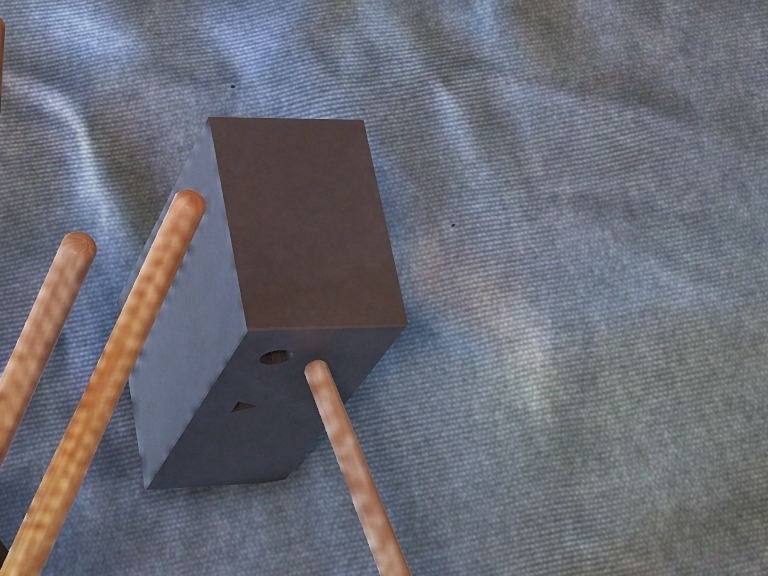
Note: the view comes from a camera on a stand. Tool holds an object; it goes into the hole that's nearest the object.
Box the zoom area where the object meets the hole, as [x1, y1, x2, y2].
[200, 310, 380, 490]
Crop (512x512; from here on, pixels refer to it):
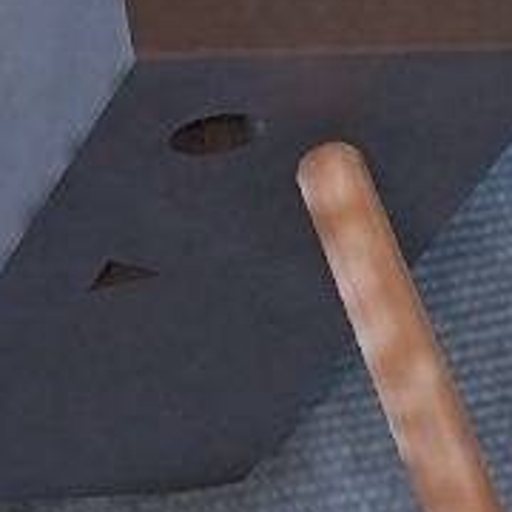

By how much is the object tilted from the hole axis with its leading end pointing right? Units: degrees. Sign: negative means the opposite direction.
-8.6

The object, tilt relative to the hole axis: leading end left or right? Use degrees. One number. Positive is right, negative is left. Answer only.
-8.6

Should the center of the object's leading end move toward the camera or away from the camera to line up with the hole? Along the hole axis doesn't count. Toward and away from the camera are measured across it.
toward

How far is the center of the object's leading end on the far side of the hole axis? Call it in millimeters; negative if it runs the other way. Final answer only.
2.5

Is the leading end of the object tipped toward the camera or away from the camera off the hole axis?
away

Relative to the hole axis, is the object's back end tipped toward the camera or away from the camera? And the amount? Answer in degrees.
toward, 8.7°

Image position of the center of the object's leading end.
[325, 154]

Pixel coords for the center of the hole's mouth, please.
[215, 134]

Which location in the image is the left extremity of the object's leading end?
[292, 165]

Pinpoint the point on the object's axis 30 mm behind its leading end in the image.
[441, 454]

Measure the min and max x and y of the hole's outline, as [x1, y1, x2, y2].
[168, 114, 263, 155]

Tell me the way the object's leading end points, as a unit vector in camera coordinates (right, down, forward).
[-0.33, -0.78, 0.53]

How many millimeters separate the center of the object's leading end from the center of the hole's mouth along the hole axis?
2.6 mm

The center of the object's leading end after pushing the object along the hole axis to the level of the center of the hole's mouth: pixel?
[319, 126]
